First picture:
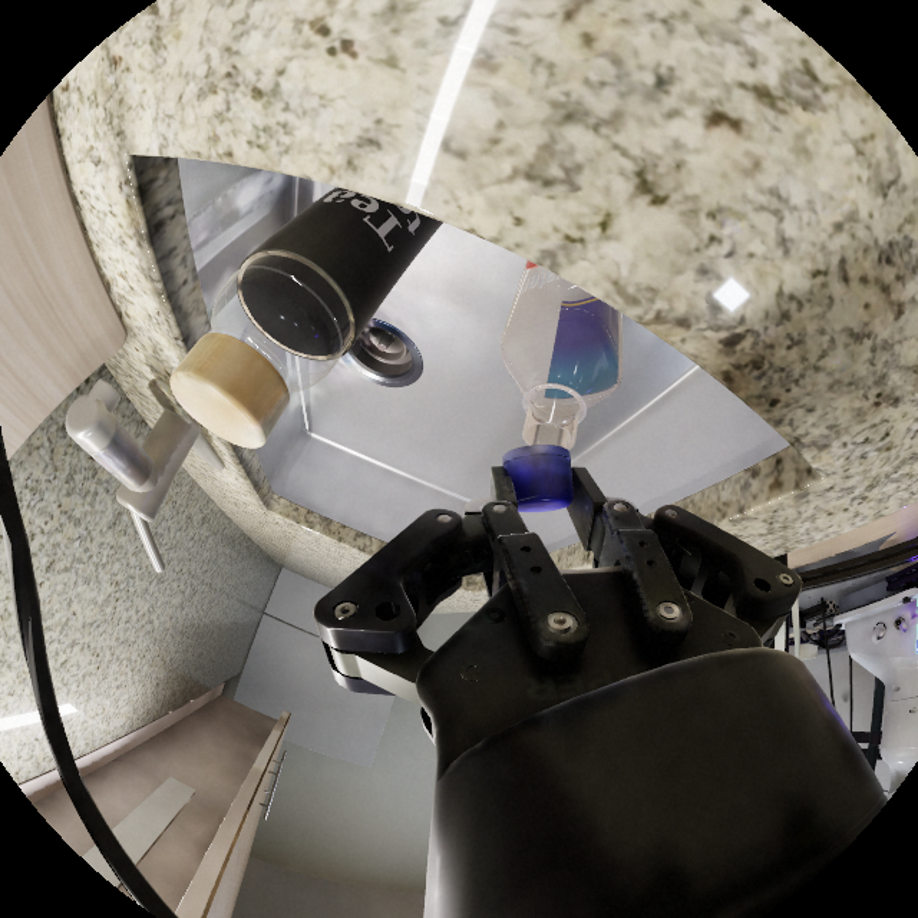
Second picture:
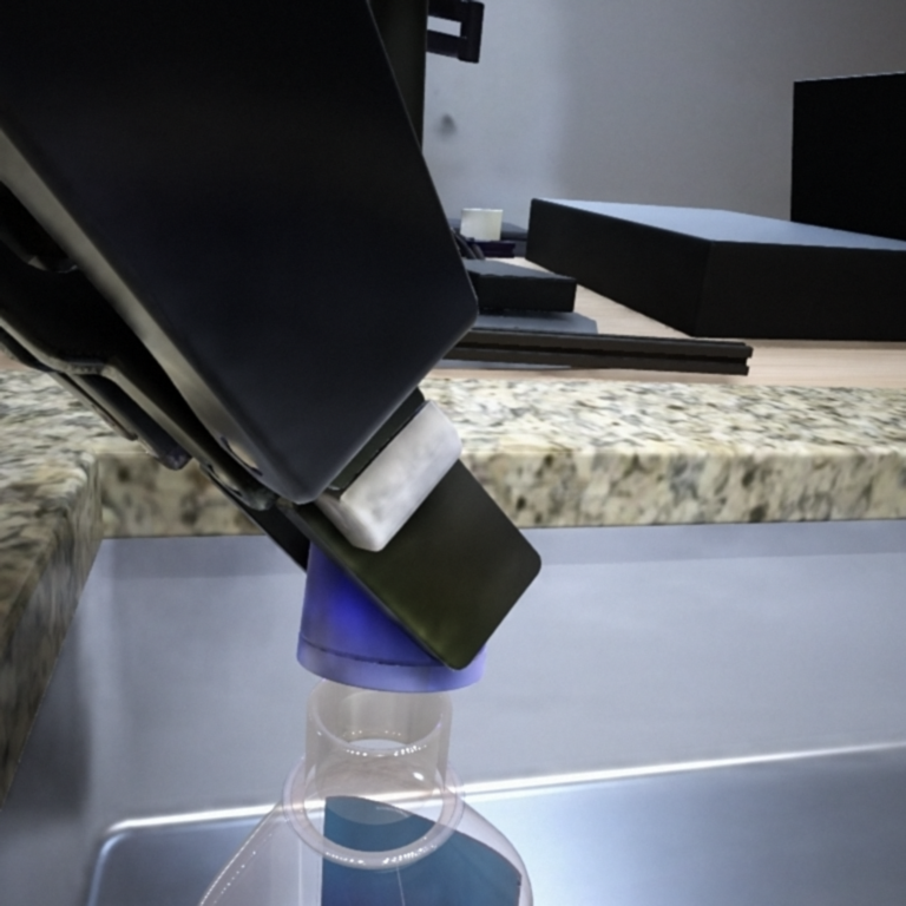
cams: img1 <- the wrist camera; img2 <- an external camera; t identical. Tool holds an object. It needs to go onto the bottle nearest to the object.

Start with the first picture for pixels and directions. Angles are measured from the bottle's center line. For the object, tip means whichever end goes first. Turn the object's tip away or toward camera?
away

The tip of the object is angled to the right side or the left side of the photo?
It is angled to the left side.

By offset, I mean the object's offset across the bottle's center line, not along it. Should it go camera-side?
No.

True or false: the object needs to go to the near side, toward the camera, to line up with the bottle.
False

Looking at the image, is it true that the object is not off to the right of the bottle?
Yes

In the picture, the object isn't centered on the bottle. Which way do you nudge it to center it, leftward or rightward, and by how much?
Rightward, 4.0 mm
